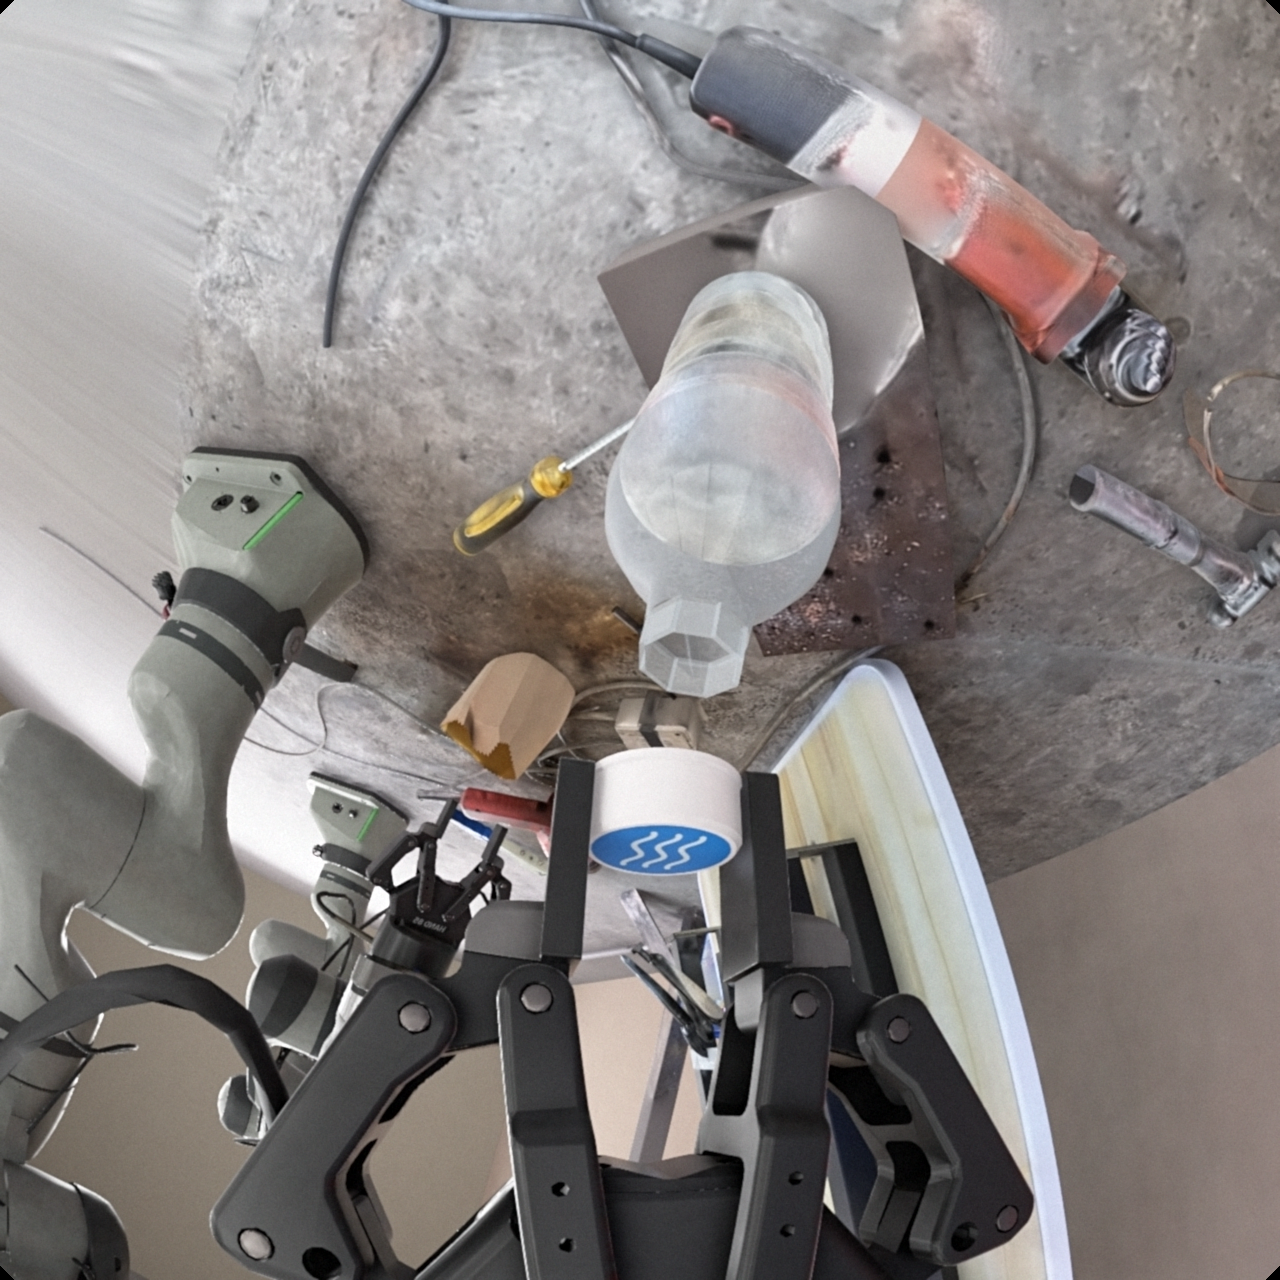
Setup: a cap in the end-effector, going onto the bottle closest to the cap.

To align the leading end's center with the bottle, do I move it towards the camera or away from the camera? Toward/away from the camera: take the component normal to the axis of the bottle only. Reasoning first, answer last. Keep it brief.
Leading end at (662, 787), bottle at (689, 664)
Gap along the axis ≈ 34.3 mm
Pushed straight on, it lands at (690, 656)
Its miss has a component of 8.4 px towards the camera
Scale that way ≈ 2.65 px/mm
Offset = 8.4 / 2.65 = 3.2 mm
Final answer: Away
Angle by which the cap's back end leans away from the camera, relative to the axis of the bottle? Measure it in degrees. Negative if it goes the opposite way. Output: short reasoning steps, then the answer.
If it were straight, the cap would be seen about 64° from end-on
It's seen about 63° from end-on
Its back end leans 64 - 63 = 1° towards the camera, so its leading end points away from the camera
Final answer: -1
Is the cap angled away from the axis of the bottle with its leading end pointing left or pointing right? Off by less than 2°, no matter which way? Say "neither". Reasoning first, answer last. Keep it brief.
Leading end at (662, 787)
10 mm back along its center line: (661, 832)
If it were straight, that would be at (652, 832)
The difference has a component of 9.5 px right
At about 5.19 px/mm, that's 9.5 / 5.19 = 1.8 mm
Its back end leans asin(1.8 / 10) = 10° that way, so its leading end points left
Final answer: Left
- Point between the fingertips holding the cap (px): (660, 790)
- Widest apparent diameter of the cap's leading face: 158 px
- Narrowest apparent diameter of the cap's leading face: 71 px
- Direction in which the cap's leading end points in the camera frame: [0.03, -0.76, 0.65]
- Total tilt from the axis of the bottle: 11°
